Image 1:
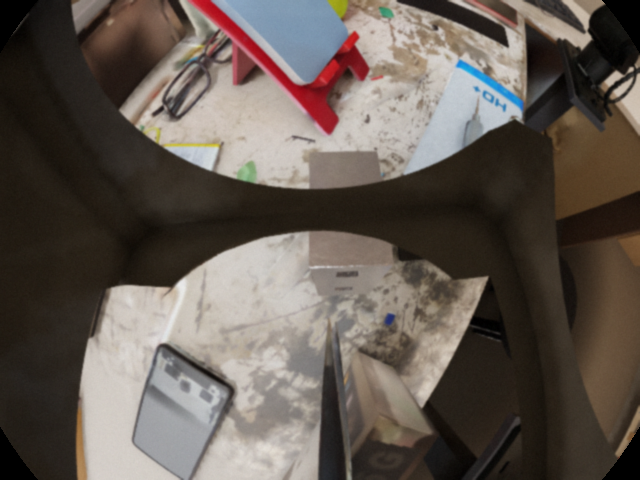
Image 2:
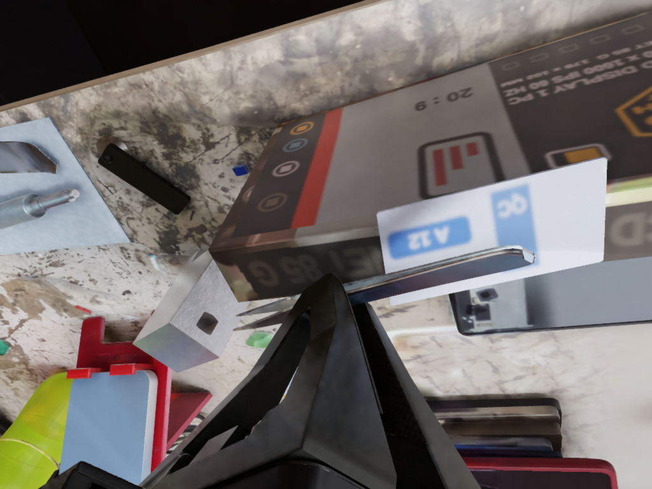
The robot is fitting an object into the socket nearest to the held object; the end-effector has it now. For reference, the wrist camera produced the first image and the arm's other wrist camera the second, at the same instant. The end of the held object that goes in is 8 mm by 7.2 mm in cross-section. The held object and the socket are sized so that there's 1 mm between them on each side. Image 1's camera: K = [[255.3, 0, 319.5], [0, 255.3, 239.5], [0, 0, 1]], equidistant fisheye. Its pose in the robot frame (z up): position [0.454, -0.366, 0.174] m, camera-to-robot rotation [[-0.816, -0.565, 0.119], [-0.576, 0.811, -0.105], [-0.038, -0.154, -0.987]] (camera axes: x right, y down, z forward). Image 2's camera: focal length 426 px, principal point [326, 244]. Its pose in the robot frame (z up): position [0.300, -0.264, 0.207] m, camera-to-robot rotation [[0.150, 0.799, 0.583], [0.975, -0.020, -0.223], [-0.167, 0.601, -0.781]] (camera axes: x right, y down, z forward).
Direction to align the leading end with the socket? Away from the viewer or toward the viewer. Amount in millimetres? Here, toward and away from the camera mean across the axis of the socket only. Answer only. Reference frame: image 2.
3.3 mm toward
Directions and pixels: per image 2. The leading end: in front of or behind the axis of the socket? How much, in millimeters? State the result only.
3.3 mm behind
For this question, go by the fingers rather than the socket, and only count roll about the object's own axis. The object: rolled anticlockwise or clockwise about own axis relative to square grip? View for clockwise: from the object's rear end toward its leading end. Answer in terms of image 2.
Anticlockwise
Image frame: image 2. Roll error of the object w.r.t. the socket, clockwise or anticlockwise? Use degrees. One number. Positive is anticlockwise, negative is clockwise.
21.9
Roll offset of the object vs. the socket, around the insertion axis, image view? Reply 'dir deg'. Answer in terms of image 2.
ccw 21.9
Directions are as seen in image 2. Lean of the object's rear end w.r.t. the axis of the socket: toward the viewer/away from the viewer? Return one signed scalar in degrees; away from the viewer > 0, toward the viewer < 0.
-6.8
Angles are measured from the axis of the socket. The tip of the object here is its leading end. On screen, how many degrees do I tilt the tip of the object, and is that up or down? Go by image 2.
4.4°, down
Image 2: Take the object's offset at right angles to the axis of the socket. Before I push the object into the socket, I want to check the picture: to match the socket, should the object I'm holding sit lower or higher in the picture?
higher
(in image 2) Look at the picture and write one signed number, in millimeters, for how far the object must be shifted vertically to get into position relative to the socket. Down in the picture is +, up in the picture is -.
-5.8 mm
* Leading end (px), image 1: [332, 319]
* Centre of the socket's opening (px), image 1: [347, 274]
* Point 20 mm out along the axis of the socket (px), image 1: [350, 324]
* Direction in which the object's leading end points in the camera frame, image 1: [-0.01, -0.87, 0.50]
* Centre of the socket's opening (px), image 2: [207, 322]
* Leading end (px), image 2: [234, 322]
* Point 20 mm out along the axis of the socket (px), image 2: [226, 313]
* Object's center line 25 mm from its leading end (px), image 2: [259, 317]
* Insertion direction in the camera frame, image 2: [-0.64, 0.35, 0.69]
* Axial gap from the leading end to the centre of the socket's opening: 17.8 mm
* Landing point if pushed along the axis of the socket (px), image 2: [217, 330]
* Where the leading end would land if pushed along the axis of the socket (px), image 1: [331, 274]
